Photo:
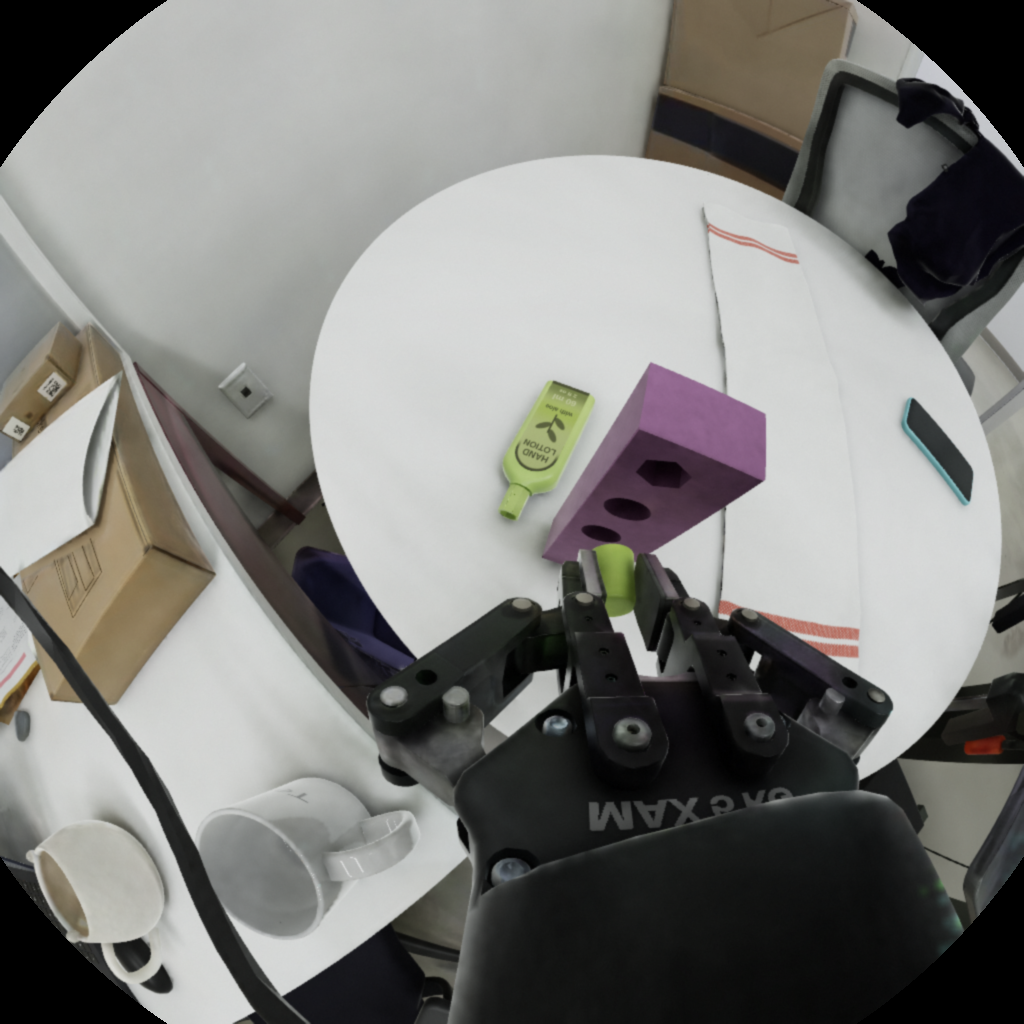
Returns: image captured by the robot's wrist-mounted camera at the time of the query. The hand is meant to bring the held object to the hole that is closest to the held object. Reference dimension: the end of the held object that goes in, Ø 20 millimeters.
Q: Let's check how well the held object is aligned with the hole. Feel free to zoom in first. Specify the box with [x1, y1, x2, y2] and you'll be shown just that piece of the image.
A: [540, 470, 710, 640]
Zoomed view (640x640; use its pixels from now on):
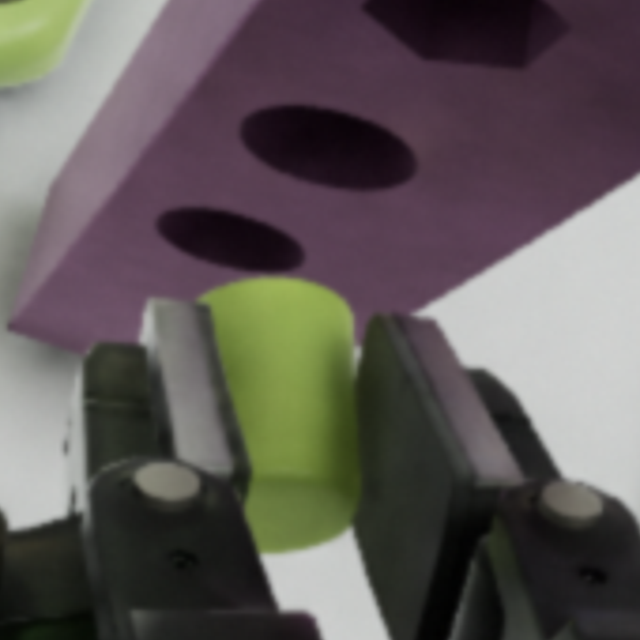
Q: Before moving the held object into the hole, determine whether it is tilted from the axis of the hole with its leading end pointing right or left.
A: Left
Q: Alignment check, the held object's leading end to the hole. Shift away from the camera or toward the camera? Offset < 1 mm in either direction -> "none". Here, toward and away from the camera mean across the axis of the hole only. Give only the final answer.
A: Toward
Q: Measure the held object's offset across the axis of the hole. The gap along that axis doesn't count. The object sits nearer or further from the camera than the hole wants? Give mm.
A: Further, 3.9 mm.
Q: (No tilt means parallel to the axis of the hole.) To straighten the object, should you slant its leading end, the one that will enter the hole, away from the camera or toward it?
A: toward
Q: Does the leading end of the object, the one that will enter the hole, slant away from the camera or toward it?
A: away
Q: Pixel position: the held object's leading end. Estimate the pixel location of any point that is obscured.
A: [265, 324]
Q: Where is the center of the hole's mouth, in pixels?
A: [327, 149]
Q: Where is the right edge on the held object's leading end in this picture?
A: [351, 325]
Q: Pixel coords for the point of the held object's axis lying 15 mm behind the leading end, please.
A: [272, 443]
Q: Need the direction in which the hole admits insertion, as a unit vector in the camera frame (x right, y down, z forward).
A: [0.30, -0.89, 0.34]
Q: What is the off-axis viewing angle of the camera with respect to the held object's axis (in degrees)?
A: 58
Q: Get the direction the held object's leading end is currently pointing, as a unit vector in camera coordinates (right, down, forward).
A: [0.07, -0.78, 0.62]
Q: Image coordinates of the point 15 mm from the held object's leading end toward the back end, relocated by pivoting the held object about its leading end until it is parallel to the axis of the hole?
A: [233, 451]
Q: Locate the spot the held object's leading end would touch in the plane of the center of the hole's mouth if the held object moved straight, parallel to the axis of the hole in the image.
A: [304, 158]
